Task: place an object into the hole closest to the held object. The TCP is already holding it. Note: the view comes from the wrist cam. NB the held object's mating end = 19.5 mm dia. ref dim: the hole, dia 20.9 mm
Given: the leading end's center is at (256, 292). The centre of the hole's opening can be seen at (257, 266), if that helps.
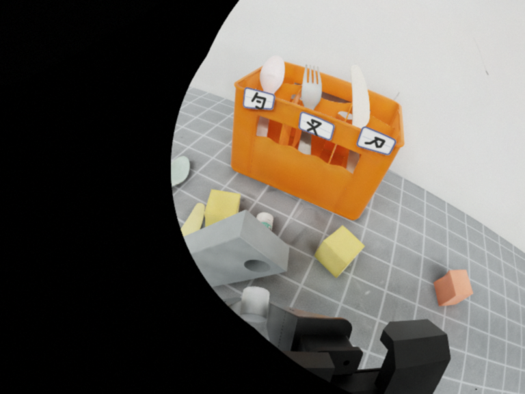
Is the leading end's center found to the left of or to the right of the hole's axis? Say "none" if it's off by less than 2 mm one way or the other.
right
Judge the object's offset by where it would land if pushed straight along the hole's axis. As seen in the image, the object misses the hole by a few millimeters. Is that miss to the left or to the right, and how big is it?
To the right, 2.7 mm
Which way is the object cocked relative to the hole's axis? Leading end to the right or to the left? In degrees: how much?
1° left
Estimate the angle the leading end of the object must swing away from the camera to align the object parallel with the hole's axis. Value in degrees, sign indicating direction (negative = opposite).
-4
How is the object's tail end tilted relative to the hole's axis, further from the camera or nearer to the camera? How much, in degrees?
4° nearer
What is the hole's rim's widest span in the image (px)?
27
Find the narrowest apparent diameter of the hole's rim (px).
12
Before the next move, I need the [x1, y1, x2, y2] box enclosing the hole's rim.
[244, 259, 270, 272]
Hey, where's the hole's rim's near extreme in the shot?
(258, 260)
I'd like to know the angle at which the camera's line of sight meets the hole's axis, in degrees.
63
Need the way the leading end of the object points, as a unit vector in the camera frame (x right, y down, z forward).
[0.11, -0.69, 0.72]
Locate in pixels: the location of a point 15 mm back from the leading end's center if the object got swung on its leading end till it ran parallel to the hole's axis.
(253, 310)
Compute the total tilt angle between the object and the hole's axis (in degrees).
4
